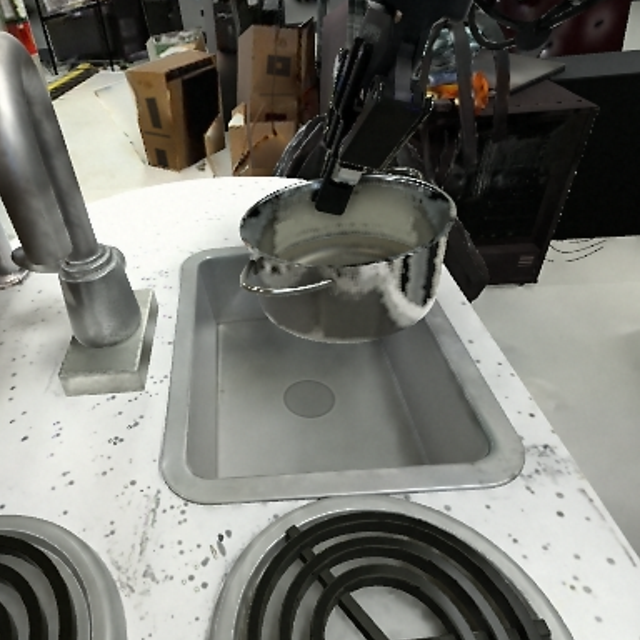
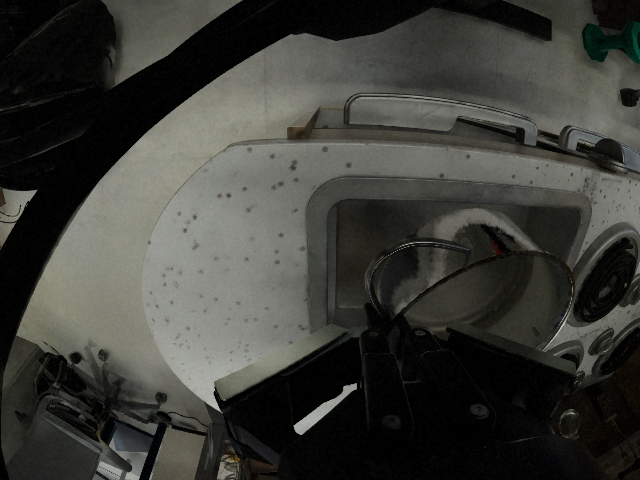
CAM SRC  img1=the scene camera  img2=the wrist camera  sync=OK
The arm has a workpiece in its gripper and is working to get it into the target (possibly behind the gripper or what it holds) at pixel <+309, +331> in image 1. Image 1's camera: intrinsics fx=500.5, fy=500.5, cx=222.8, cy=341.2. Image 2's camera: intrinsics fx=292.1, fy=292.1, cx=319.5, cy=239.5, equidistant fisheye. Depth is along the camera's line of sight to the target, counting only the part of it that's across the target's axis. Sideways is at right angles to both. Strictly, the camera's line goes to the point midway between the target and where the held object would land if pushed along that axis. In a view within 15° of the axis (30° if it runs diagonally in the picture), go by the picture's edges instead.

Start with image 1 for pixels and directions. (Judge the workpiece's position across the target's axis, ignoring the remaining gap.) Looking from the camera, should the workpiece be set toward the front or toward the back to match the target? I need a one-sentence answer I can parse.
It should be set toward the front.
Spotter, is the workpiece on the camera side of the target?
No
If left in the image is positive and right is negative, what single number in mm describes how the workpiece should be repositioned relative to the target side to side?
+23 mm
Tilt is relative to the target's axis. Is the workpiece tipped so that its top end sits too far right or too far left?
left
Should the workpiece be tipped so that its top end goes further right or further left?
right
